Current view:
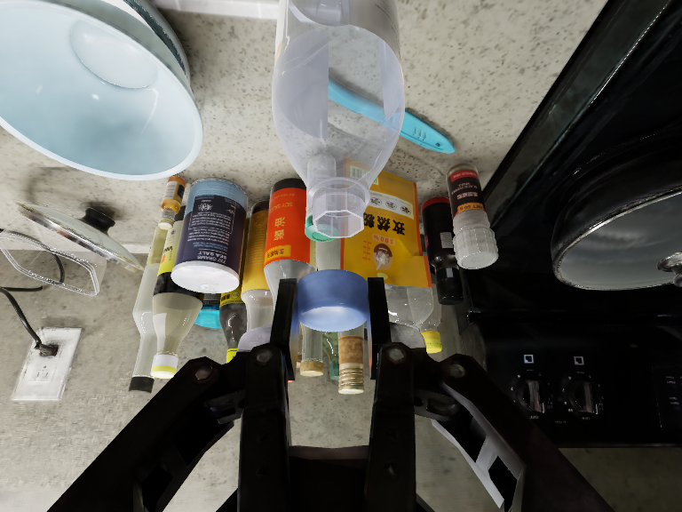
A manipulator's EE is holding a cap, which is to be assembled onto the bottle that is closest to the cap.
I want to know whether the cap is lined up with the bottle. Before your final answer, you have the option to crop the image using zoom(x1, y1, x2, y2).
zoom(190, 160, 400, 370)
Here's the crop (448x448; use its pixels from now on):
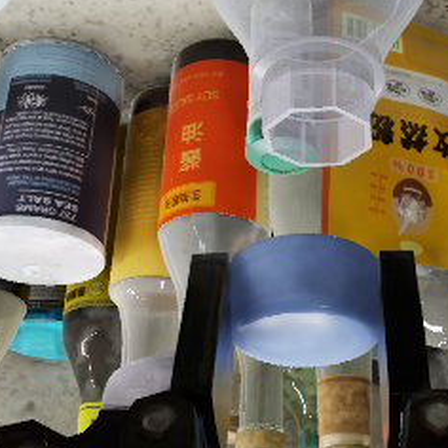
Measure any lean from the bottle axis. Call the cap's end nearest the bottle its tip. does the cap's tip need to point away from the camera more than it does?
no
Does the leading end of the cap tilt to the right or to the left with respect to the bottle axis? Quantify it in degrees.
0°
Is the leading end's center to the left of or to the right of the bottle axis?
left
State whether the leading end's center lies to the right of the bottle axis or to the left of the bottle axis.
left
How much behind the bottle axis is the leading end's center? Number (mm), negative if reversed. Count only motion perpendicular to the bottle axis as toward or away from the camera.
-3.5
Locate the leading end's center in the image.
(305, 272)
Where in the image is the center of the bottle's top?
(317, 138)
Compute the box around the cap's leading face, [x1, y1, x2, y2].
[228, 232, 381, 306]
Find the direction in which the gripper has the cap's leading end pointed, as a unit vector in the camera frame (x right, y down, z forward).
[-0.01, -0.84, 0.55]
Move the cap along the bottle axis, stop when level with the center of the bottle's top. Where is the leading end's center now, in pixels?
(305, 130)
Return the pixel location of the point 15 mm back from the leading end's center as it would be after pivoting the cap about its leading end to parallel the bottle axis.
(304, 340)
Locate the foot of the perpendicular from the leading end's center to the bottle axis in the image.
(318, 278)
